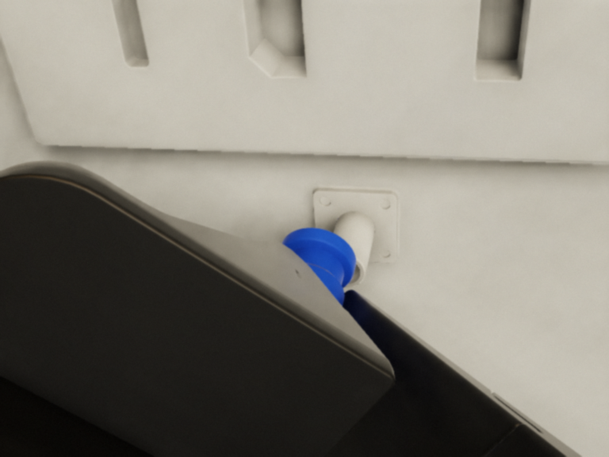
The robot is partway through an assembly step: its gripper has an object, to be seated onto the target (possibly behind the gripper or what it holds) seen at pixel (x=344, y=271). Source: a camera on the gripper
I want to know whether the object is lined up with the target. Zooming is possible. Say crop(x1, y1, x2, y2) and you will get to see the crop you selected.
crop(220, 180, 380, 340)
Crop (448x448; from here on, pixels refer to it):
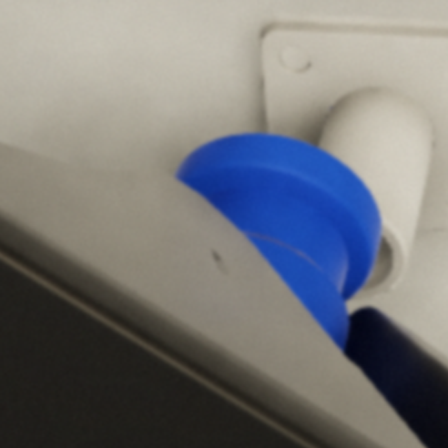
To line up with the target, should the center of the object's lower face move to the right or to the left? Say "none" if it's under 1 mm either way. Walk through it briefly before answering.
Leading end at [276, 209], target at [348, 255]
Gap along the axis ≈ 2.1 mm
Pushed straight on, it lands at [282, 191]
Its miss has a component of 81.2 px to the left
Scale that way ≈ 14.6 px/mm
Offset = 81.2 / 14.6 = 5.6 mm
=> Right
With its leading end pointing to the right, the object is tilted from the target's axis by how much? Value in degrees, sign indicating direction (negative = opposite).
0
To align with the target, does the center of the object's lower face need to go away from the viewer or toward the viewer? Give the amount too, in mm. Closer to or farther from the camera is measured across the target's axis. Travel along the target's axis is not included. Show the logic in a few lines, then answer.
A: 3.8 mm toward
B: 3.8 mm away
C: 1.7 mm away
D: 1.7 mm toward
Leading end at [276, 209], target at [348, 255]
Gap along the axis ≈ 2.1 mm
Pushed straight on, it lands at [282, 191]
Its miss has a component of 43.8 px toward the viewer
Scale that way ≈ 11.47 px/mm
Offset = 43.8 / 11.47 = 3.8 mm
=> B
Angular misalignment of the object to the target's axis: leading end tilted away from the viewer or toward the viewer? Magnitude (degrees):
Toward, 8 degrees
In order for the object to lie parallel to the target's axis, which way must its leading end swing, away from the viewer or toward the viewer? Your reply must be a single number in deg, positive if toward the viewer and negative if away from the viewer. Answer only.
-8
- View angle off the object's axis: 46 degrees
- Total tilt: 8 degrees
